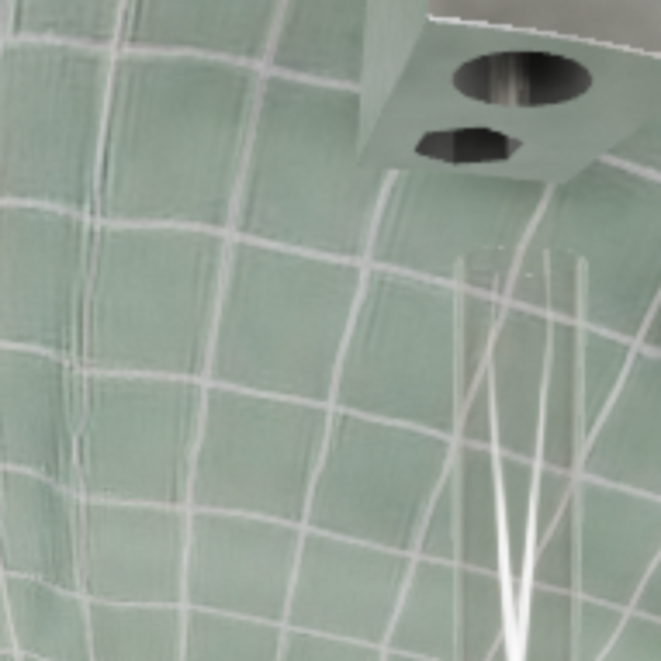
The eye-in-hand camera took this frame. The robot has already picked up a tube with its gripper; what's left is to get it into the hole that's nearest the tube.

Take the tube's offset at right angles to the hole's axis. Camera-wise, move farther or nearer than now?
Nearer
